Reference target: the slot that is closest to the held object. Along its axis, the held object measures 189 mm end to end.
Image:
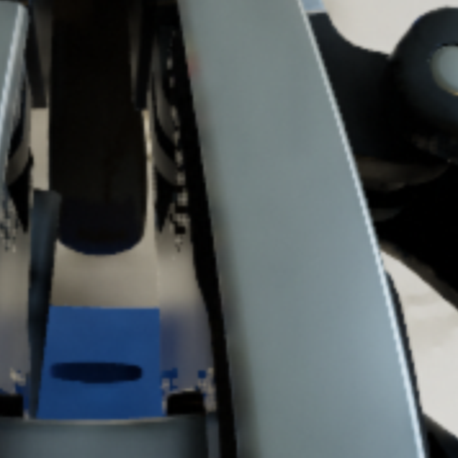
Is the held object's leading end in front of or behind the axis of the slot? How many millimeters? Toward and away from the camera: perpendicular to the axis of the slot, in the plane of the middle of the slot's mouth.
21 mm behind

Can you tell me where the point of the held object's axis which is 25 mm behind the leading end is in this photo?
(98, 192)

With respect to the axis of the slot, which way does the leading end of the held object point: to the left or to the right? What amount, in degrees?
1° right

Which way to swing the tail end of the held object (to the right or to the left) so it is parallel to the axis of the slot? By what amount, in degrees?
1° right

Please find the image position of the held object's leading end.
(98, 252)

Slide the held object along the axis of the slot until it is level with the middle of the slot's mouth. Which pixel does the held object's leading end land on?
(97, 301)

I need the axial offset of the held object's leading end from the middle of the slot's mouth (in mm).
27

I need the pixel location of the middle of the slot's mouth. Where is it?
(95, 372)
